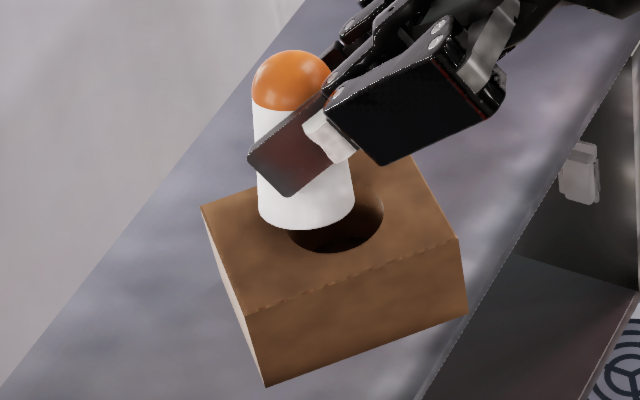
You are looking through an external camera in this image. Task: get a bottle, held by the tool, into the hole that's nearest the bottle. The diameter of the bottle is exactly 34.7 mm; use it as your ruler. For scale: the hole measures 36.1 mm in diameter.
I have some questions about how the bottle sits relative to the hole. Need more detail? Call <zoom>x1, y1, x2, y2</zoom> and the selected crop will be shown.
<zoom>140, 60, 430, 350</zoom>
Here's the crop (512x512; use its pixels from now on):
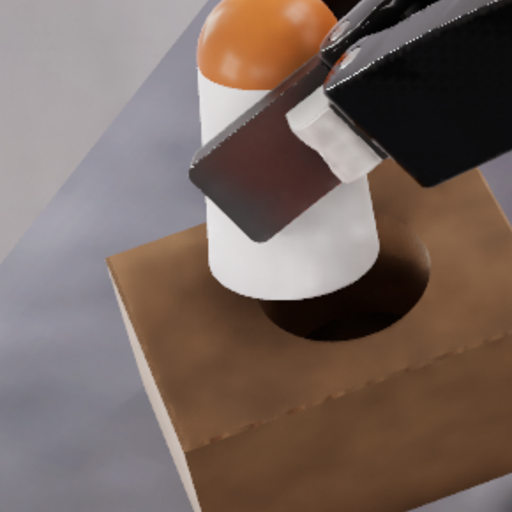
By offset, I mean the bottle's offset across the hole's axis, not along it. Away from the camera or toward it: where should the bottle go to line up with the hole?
Toward it
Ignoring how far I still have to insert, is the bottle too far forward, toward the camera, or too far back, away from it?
It's too far back.
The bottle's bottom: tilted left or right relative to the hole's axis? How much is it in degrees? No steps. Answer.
6 degrees left
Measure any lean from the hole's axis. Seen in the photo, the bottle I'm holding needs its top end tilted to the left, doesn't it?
Yes
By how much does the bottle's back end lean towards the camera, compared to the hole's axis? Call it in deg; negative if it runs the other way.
-15
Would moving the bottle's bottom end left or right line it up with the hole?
Right
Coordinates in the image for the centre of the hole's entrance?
(342, 275)
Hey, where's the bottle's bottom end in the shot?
(294, 256)
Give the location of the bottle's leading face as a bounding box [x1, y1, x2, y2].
[210, 213, 379, 302]
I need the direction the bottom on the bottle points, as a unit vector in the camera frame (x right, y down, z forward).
[0.09, 0.86, 0.51]
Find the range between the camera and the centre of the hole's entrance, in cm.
59.2 cm
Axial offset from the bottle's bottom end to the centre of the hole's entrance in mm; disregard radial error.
4.9 mm
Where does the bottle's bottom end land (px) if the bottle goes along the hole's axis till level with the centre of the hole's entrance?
(298, 273)
